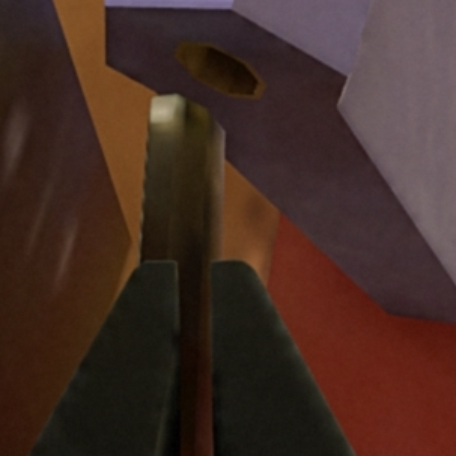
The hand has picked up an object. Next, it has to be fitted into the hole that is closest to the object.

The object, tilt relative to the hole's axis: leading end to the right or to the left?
left
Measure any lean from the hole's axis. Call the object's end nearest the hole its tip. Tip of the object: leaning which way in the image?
Left
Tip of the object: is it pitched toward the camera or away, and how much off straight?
Away, 17.8°
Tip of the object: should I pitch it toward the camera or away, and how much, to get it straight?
Toward, 17.8°
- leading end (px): [187, 118]
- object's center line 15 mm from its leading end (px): [180, 251]
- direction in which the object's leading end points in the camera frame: [0.03, -0.69, 0.73]
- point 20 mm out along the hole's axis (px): [160, 261]
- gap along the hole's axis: 0.6 cm
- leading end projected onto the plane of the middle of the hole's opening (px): [204, 64]
